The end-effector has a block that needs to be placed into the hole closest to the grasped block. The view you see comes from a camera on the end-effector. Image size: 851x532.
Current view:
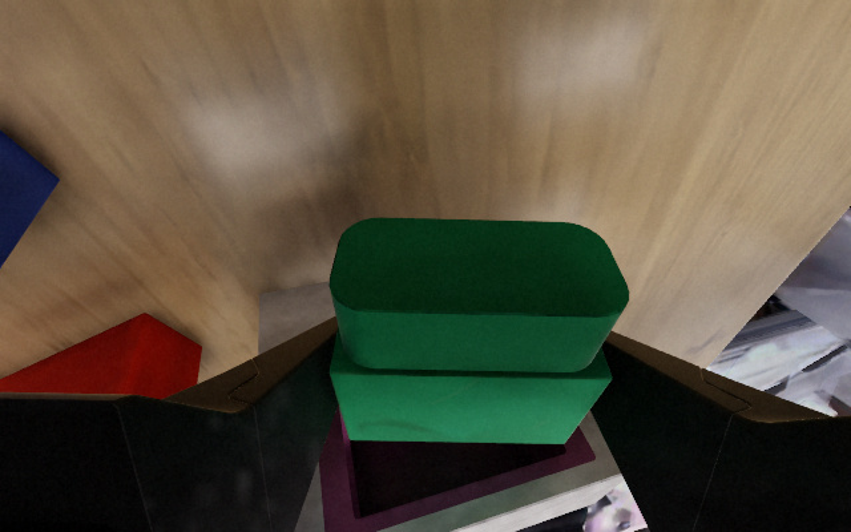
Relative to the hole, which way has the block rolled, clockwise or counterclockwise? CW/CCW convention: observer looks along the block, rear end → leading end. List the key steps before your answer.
Across its leading end, its midline runs from [355, 389] to [554, 393]
Matched to the hole, that would run from [355, 417] to [544, 368]
So it's rolled about 16° clockwise
Answer: Clockwise
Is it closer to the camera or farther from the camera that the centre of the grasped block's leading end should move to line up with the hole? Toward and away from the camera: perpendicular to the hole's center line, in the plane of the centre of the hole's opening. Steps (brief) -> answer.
Leading end at [455, 391], hole at [448, 427]
Gap along the axis ≈ 10.5 mm
Pushed straight in, it lands at [452, 406]
Its miss has a component of 21.1 px farther from the camera
Scale that way ≈ 2.95 px/mm
Offset = 21.1 / 2.95 = 7.2 mm
Answer: Closer
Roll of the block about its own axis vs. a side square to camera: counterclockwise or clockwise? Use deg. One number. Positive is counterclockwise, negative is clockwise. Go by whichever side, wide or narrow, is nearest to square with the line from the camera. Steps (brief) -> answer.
Across its leading end, its midline runs from [355, 389] to [554, 393]
Square to the camera, that would run from [360, 372] to [556, 412]
So it's rolled about 11° counterclockwise
Answer: +11
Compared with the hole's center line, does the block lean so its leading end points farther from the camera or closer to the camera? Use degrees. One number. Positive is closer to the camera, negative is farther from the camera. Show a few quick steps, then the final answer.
Leading end at [455, 391]
50 mm back along its center line: [472, 286]
If it were straight, that would be at [473, 287]
The difference has a component of 0.4 px farther from the camera
At about 3.28 px/mm, that's 0.4 / 3.28 = 0.1 mm
Its rear end leans asin(0.1 / 50) = 0° that way
Answer: 0
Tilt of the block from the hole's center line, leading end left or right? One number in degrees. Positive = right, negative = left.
0
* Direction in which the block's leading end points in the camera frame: [-0.02, 0.71, 0.71]
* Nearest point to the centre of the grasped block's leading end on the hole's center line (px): [451, 413]
